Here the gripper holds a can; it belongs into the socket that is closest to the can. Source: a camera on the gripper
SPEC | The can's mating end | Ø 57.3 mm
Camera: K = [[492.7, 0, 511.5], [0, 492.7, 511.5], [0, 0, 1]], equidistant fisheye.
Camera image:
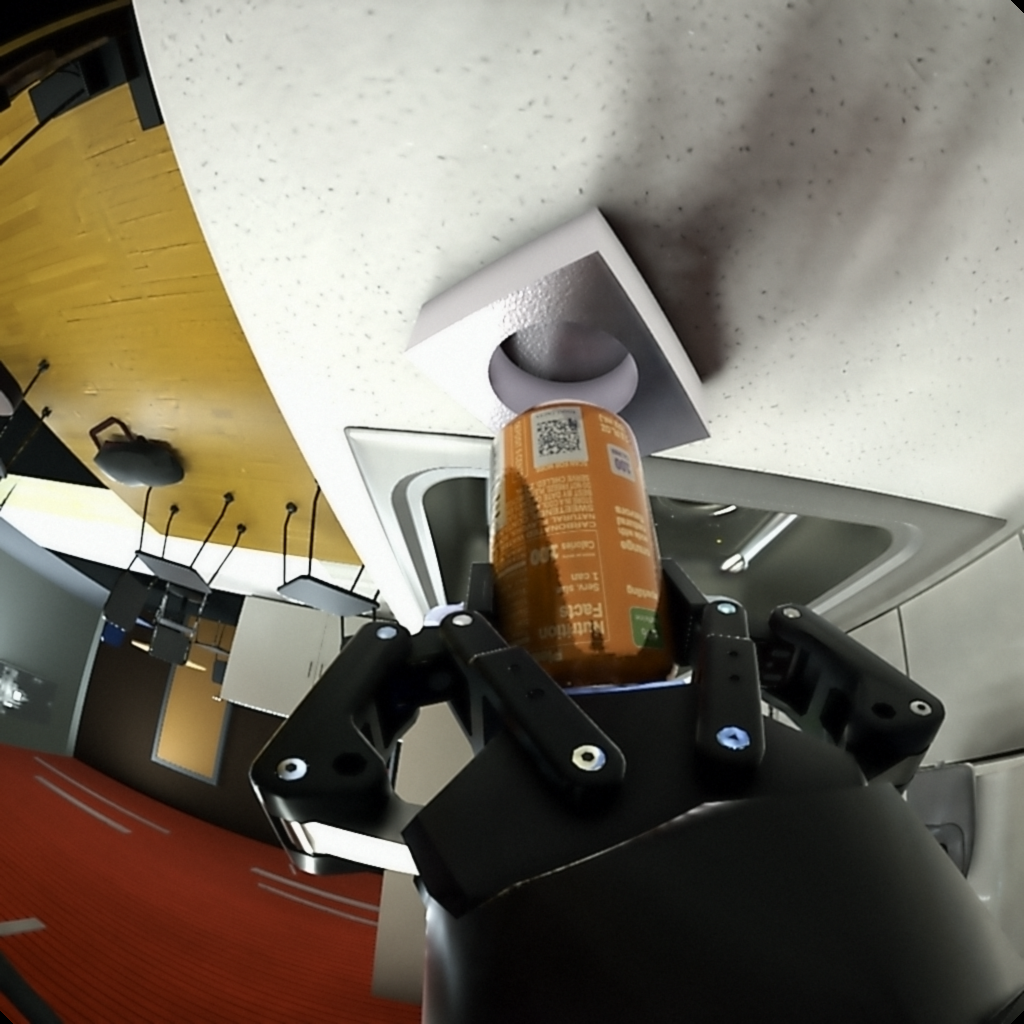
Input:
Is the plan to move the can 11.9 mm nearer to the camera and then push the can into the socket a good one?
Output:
Not yet. Swing the can's back end 8° to the left and 2° further from the camera, pivoting on its leading end. Then make that move, and guide it straight in.
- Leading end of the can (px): x=561, y=439
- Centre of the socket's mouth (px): x=562, y=379
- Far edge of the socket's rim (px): x=559, y=426
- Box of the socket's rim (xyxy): [487, 321, 637, 427]
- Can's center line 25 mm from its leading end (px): x=567, y=491
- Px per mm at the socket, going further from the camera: 1.7
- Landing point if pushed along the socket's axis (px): x=564, y=399
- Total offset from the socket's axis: 11.9 mm
